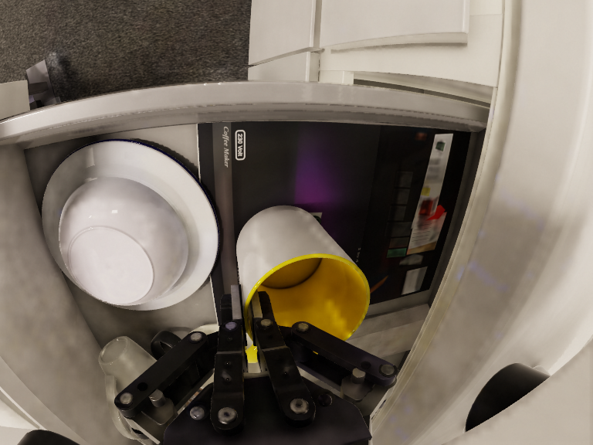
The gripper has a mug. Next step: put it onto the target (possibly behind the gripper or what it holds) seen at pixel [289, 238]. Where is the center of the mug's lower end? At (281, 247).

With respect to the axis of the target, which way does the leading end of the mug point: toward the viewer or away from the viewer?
away
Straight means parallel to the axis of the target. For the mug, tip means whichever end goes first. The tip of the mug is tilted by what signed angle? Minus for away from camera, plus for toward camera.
-8°
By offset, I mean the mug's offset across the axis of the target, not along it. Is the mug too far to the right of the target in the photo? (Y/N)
N
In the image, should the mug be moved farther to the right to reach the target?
Yes
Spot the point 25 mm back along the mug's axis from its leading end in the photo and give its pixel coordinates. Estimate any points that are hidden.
(286, 260)
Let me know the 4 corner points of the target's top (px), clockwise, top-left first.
(195, 123), (381, 125), (348, 307), (217, 326)
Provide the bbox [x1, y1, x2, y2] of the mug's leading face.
[236, 204, 323, 285]
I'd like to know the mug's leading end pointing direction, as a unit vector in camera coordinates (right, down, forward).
[-0.23, -0.35, 0.91]
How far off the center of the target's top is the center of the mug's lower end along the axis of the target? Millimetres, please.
6 mm
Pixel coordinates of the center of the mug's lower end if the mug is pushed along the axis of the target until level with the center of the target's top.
(279, 244)
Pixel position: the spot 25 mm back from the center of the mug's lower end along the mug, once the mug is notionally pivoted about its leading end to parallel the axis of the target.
(287, 263)
